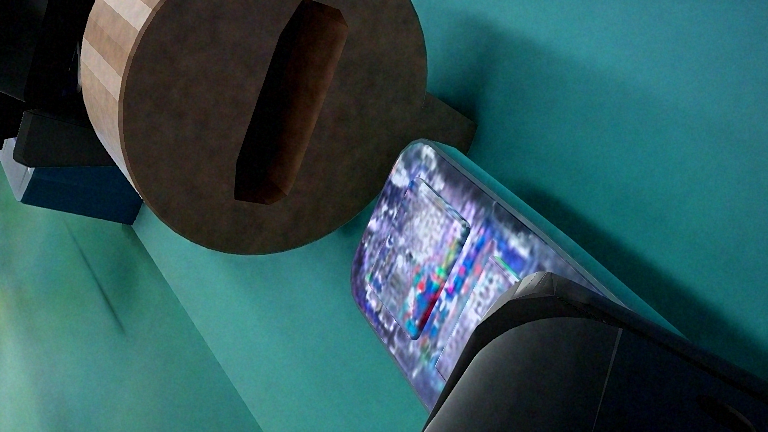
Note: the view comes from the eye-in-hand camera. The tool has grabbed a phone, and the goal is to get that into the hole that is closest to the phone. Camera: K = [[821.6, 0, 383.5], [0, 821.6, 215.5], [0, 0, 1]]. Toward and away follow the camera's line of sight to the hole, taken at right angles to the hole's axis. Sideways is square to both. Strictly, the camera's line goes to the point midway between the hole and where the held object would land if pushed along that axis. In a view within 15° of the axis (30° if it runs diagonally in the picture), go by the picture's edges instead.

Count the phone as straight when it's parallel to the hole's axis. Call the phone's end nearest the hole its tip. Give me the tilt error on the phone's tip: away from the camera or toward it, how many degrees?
Away from the camera, 5.4°
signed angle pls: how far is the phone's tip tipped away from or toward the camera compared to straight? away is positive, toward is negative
+5.4°
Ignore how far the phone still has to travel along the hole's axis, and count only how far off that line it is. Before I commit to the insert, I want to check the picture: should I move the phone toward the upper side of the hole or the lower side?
Move it toward the upper side in the picture.
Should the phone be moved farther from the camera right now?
No
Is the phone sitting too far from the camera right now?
Yes
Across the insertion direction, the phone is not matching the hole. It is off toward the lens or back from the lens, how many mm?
Back from the lens, 32.5 mm.
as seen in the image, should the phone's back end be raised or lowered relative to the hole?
it should be raised.
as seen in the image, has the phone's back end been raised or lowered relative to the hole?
it's been lowered.
